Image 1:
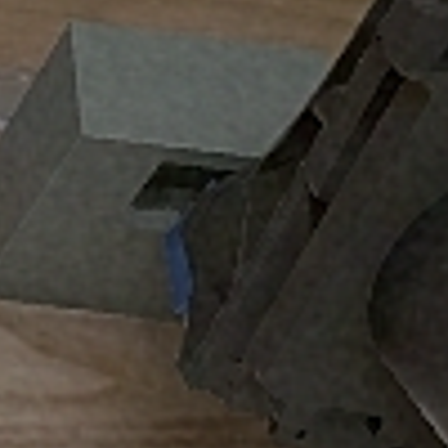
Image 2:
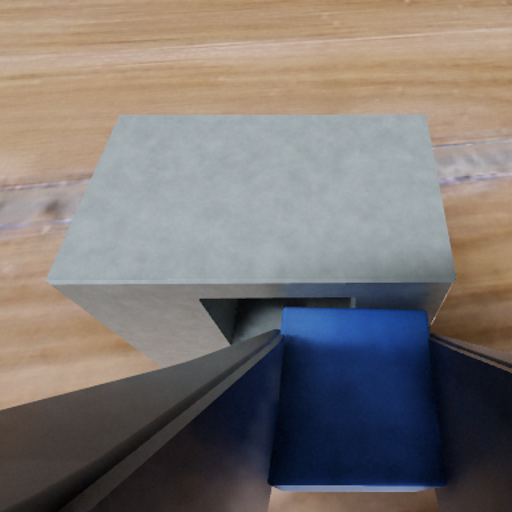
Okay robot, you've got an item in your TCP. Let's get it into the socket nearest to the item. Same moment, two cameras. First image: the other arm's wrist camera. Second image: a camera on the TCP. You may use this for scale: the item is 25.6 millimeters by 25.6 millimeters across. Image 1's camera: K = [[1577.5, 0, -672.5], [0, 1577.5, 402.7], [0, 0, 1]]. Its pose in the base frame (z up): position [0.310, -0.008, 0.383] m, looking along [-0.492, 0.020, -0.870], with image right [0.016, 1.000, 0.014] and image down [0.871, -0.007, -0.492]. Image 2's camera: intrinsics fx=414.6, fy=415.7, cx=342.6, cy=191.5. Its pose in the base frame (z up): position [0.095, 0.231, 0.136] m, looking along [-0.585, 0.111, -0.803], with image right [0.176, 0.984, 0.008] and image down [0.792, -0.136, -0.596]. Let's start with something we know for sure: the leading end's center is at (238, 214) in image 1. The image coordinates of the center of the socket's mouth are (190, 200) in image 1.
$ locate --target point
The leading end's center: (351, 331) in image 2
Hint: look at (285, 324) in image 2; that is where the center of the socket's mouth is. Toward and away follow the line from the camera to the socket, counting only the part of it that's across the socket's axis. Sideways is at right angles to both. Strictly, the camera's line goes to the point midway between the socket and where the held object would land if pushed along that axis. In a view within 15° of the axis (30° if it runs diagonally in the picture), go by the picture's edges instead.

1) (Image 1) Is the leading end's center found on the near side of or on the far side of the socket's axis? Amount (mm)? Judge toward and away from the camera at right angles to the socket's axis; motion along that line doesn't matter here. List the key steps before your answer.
Image 1: leading end at (238, 214), socket at (190, 200)
Image 2: leading end at (351, 331), socket at (285, 324)
Let g be the gap along the axis, d the offset away from image 1's camera, and s the offset to the right in image 1
s ≈ 10.3 mm
In image 1 it looks 5.6 mm out along the axis: 0.8 g + 0.59 d - 0.01 s = 5.6
In image 2 it looks 13.2 mm across the axis (right is positive): 0.62 d + 0.79 s = 13.2
Solving: g = 1.1 mm, d = 8.2 mm
Final answer: 8.2 mm to the far side
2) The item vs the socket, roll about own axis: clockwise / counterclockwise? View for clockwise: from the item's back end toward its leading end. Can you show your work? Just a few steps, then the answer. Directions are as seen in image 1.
Across its leading end, its midline runs from (188, 206) to (287, 222)
Matched to the socket, that would run from (187, 207) to (288, 221)
So it's rolled about 2° clockwise
Final answer: clockwise
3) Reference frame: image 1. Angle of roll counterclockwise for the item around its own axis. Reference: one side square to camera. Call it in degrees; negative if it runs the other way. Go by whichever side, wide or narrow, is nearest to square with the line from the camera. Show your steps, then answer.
Across its leading end, its midline runs from (188, 206) to (287, 222)
Square to the camera, that would run from (182, 223) to (295, 204)
So it's rolled about 33° clockwise
Final answer: -33
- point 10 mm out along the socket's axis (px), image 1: (194, 231)
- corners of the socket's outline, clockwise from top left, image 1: (161, 161), (271, 175), (217, 237), (113, 224)
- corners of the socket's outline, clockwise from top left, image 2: (197, 298), (356, 297), (352, 344), (230, 345)
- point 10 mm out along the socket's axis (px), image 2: (281, 378)
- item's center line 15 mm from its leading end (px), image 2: (351, 415)
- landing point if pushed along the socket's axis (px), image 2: (351, 327)
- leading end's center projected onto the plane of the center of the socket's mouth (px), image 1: (237, 211)
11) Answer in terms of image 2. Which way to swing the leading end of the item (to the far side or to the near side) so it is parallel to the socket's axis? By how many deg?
1 degree to the near side
